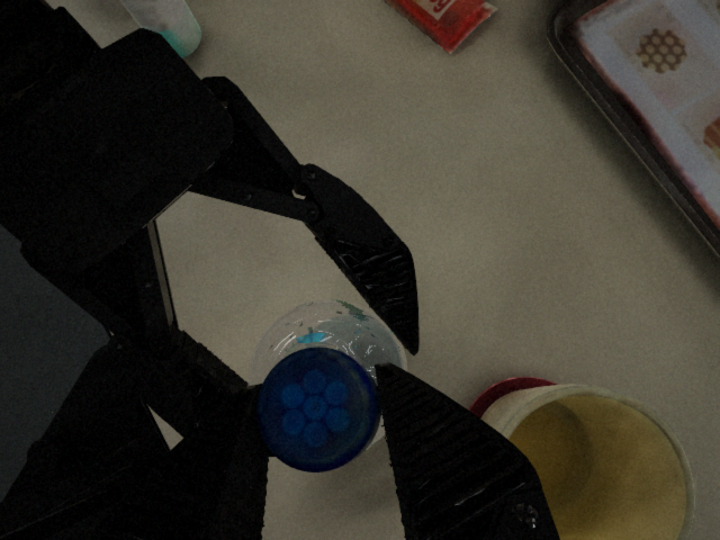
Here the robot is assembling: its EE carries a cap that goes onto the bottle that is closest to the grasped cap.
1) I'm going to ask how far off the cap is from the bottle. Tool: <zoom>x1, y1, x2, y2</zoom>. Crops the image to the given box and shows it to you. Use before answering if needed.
<zoom>190, 290, 440, 540</zoom>
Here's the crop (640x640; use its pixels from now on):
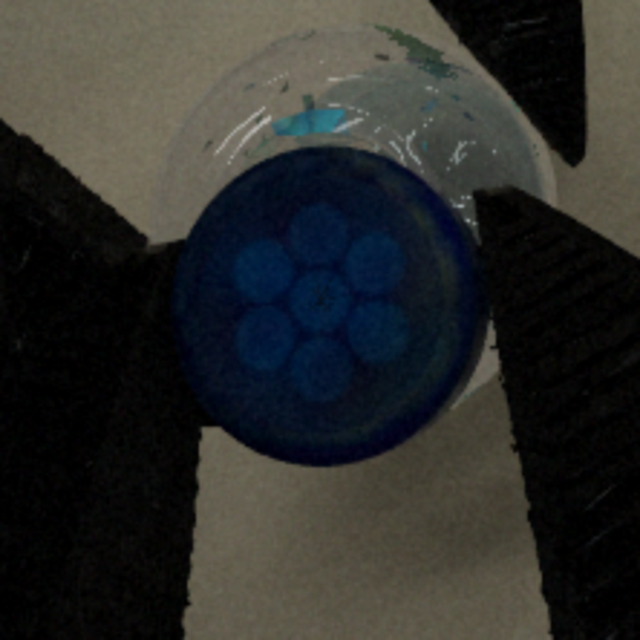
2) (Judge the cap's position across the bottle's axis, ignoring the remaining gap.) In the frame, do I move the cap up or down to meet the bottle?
up
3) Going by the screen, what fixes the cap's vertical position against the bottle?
Bring it higher
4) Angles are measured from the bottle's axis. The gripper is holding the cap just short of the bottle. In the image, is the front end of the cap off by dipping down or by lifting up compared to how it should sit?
down
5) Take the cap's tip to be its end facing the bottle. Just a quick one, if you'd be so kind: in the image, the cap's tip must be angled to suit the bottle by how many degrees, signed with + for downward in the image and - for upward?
-6°
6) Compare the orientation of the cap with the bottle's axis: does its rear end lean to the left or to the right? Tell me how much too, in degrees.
Left, 1°
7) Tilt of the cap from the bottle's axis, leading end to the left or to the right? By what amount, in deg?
Right, 1°
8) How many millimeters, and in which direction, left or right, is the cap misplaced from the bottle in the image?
7 mm, right
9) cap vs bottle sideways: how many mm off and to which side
7 mm, right
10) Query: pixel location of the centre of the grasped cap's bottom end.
x=346, y=302
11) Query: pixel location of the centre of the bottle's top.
x=307, y=237
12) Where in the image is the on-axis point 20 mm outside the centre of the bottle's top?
x=276, y=246
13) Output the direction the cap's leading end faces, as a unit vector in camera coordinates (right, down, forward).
[0.09, 0.27, 0.96]
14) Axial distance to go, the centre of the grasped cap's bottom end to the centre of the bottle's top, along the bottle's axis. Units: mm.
Hard to tell from nearly end-on: roughly 7 to 24 mm. A side view would help.
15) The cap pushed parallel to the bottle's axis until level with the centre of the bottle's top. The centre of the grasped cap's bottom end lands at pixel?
x=362, y=291
